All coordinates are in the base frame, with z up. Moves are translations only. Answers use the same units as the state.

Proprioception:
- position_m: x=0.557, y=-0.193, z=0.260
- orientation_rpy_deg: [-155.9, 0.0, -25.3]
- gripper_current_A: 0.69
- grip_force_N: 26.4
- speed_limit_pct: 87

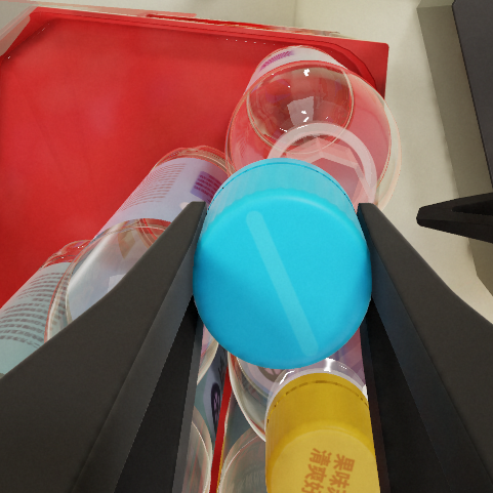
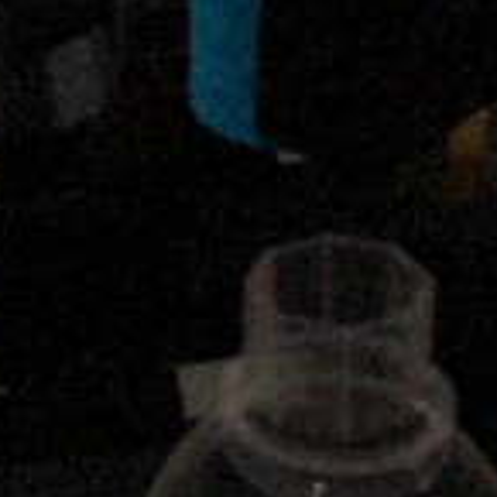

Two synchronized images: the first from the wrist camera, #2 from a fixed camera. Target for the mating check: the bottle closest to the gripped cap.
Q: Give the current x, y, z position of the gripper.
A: x=0.557, y=-0.193, z=0.260

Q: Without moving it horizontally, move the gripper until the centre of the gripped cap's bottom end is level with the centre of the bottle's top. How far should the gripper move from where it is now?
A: x=0.000, y=0.000, z=-0.032

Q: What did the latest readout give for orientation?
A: [-155.9, 0.0, -25.3]
